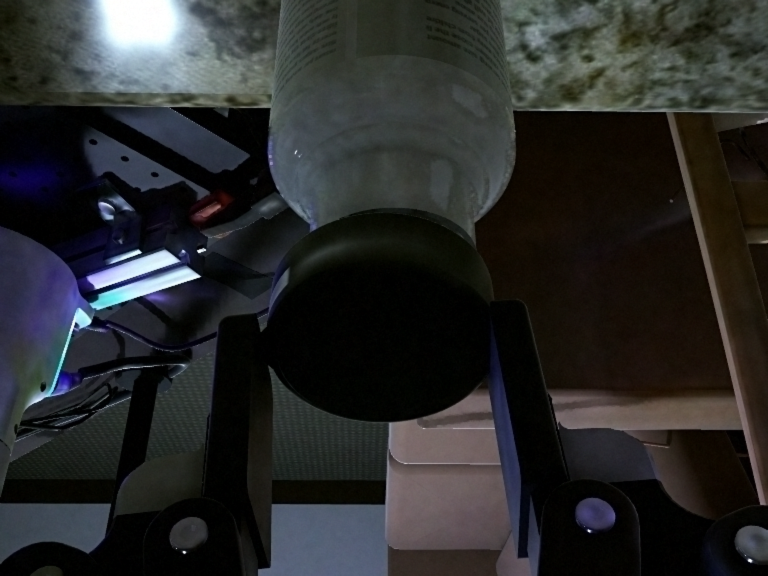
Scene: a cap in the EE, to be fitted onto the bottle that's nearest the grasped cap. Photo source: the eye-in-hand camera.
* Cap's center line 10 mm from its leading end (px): (382, 337)
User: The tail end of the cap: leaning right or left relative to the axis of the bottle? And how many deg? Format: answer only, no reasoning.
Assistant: 1° right
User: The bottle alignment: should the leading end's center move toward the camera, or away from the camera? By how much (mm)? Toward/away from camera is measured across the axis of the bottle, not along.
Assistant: 0.1 mm toward
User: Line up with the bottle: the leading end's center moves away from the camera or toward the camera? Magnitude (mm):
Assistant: 0.1 mm toward
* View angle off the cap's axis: 44°
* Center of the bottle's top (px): (392, 259)
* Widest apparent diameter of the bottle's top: 168 px
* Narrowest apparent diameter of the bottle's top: 95 px
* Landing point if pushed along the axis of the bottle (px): (382, 259)
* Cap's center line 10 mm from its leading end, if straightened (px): (382, 345)
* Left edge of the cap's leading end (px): (272, 298)
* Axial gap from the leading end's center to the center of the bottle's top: 8.4 mm
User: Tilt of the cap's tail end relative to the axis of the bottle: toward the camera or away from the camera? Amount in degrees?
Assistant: 14° toward
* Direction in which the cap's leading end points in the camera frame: [-0.01, -0.69, 0.73]
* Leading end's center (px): (382, 297)
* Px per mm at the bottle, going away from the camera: 3.0
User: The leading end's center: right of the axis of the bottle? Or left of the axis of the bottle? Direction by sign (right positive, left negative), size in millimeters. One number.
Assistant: -1.9
